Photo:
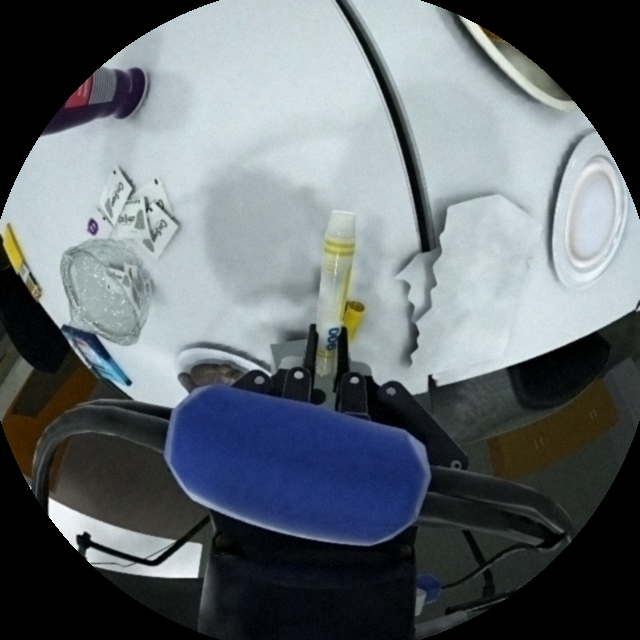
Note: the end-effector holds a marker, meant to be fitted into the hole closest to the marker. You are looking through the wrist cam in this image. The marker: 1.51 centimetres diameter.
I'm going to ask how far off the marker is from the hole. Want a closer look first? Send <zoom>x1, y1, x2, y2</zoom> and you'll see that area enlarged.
<zoom>270, 290, 390, 410</zoom>
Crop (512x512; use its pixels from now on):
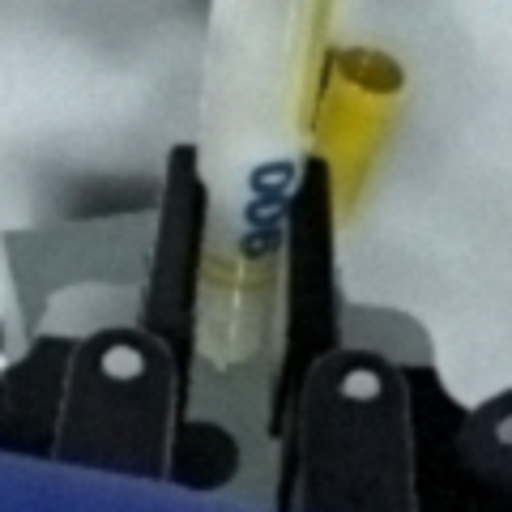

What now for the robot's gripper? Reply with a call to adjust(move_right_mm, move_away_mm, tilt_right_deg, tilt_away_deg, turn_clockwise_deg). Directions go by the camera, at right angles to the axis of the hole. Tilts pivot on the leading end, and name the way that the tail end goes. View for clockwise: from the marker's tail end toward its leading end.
adjust(0.7, -0.5, 5, -6, 0)
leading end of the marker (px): (222, 366)
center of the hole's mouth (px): (200, 455)
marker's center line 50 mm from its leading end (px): (255, 129)
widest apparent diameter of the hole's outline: 81 px
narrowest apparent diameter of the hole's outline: 69 px
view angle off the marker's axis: 40.4°
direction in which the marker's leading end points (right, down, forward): [-0.08, 0.81, 0.59]
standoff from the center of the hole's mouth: 31.6 mm
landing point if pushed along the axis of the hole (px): (197, 452)
